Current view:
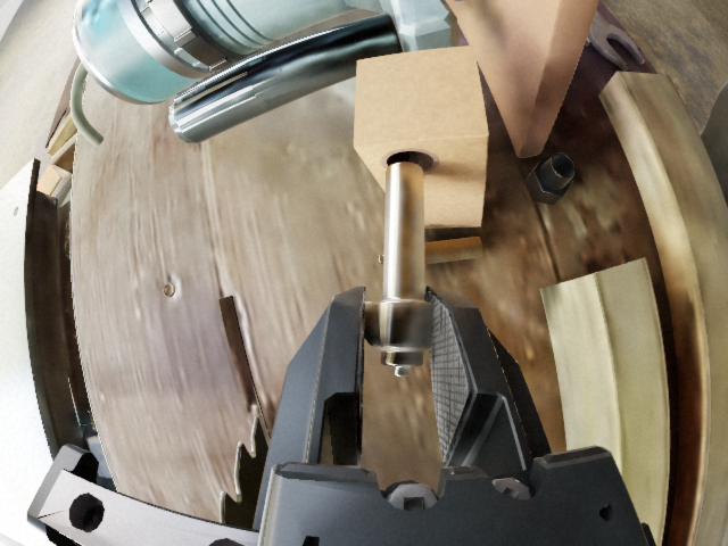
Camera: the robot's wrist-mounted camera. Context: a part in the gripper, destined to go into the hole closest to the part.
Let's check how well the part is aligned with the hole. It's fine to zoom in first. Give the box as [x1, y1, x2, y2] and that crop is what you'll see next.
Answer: [300, 110, 480, 290]
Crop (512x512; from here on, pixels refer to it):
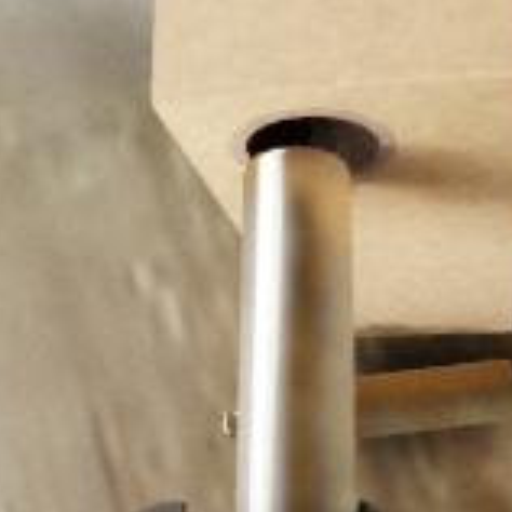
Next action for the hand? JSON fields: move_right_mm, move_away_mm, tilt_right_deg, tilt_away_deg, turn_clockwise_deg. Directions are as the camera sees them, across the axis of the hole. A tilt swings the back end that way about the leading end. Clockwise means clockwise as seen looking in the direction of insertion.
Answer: {"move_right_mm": 1.9, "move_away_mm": -2.4, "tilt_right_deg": 1, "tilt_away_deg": 4, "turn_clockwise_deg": 0}
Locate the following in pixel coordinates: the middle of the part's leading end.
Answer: [296, 170]
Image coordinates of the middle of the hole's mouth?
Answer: [313, 147]
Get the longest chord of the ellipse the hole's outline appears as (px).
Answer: 134 px
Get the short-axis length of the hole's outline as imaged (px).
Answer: 59 px
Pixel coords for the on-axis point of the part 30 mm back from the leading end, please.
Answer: [295, 429]
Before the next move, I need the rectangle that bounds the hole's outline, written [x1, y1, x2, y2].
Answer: [246, 116, 380, 174]
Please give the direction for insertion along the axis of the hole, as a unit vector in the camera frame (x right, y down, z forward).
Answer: [0.02, -0.99, 0.14]
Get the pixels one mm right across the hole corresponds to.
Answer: 9.0
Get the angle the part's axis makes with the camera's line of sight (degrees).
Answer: 61°
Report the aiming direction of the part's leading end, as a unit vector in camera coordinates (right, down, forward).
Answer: [0.04, -0.98, 0.21]
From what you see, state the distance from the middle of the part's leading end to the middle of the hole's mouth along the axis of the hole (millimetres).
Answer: 1.8 mm
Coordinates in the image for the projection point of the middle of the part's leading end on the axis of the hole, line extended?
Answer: [313, 161]
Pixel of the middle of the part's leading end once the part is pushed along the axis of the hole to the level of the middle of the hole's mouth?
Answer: [296, 156]
